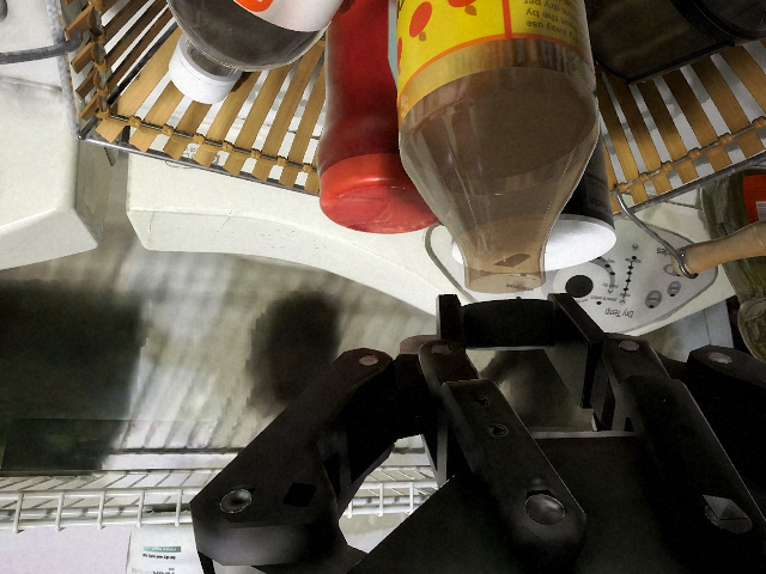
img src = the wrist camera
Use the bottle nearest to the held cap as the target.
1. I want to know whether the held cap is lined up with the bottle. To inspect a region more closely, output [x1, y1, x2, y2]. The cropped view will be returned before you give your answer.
[440, 220, 600, 380]
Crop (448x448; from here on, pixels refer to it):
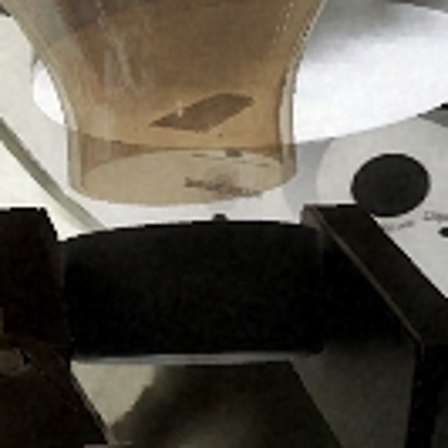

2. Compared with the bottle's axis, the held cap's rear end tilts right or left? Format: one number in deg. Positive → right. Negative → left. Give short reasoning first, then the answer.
Leading end at (183, 238)
10 mm back along its center line: (189, 324)
If it were straight, that would be at (188, 323)
The difference has a component of 1.2 px right
At about 9.03 px/mm, that's 1.2 / 9.03 = 0.1 mm
Its rear end leans asin(0.1 / 10) = 1° that way, so its leading end points left
Answer: 1

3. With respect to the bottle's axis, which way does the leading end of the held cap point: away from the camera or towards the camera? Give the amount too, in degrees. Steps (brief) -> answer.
If it were straight, the held cap would be seen about 77° from end-on
It's seen about 83° from end-on
Its rear end leans 83 - 77 = 6° away from the camera, so its leading end points towards the camera
Answer: 6° towards

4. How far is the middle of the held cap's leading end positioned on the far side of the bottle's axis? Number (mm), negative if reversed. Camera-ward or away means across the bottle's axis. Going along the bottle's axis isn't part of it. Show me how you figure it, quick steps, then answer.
Leading end at (183, 238), bottle at (181, 179)
Gap along the axis ≈ 7.4 mm
Pushed straight on, it lands at (180, 177)
Its miss has a component of 1.4 px towards the camera
Scale that way ≈ 2.25 px/mm
Offset = 1.4 / 2.25 = 0.6 mm
Answer: -0.6

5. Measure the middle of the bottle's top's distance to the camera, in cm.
16.5 cm

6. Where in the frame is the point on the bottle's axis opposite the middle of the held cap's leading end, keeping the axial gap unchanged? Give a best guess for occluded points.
(184, 240)

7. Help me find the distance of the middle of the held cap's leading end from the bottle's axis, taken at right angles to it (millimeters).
0.6
